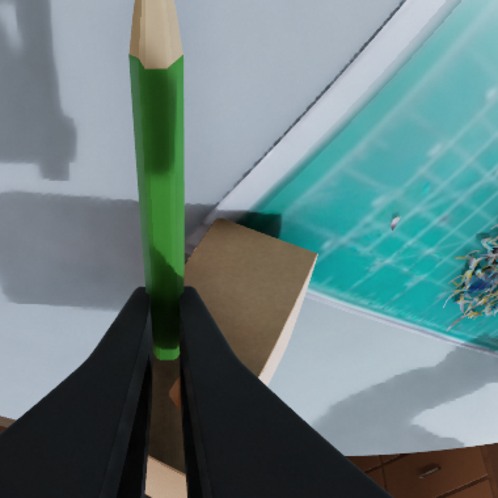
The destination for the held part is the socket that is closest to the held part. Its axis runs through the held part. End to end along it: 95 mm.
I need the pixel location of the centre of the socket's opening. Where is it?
(191, 393)
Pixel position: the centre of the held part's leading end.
(167, 348)
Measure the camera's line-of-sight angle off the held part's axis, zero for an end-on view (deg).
32 degrees
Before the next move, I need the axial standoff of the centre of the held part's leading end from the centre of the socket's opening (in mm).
9 mm
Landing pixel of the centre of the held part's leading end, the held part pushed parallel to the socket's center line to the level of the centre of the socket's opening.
(167, 364)
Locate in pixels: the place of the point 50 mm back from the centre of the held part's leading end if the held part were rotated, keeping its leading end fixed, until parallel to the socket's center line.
(161, 206)
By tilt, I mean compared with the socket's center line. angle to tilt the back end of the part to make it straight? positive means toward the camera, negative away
+4°
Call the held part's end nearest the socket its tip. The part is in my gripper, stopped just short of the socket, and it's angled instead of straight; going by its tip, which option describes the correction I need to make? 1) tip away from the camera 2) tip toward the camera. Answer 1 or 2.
1
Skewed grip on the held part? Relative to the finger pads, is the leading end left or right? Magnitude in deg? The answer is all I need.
0 degrees
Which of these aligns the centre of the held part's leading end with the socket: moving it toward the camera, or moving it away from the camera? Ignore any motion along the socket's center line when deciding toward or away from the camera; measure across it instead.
Toward
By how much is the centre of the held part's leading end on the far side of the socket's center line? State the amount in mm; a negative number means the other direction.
8
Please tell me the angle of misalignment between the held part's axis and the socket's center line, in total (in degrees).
4 degrees
